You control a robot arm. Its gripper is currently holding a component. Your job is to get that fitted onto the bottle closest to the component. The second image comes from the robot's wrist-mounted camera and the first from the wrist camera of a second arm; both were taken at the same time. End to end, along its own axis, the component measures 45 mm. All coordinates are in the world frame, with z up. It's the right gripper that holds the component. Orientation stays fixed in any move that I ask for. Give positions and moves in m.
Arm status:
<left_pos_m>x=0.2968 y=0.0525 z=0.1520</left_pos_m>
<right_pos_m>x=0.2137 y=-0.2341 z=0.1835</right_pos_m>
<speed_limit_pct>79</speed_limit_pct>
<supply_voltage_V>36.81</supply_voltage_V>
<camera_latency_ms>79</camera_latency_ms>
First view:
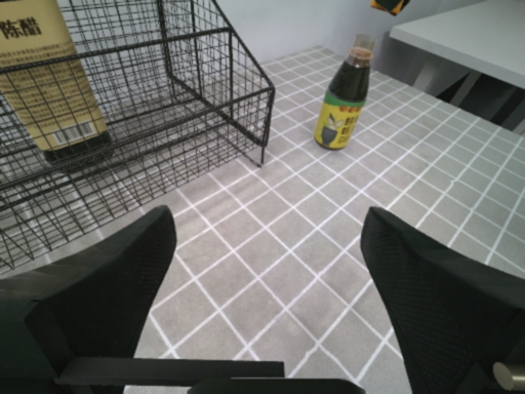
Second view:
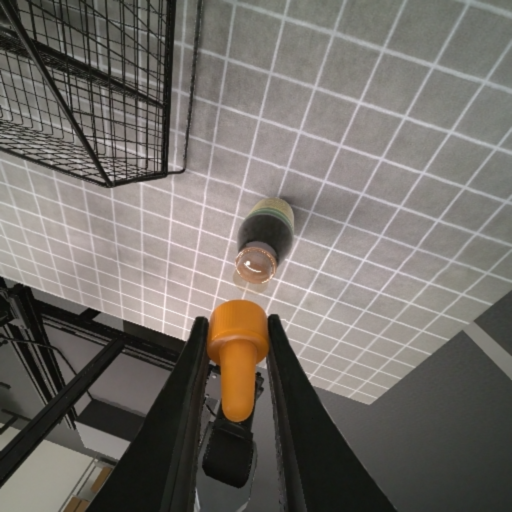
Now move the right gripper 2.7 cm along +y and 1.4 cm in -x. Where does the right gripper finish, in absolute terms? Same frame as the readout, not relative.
x=0.1997 y=-0.2071 z=0.1835
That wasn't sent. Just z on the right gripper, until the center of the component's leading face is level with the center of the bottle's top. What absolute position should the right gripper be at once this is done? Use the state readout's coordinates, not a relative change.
x=0.2137 y=-0.2341 z=0.1397
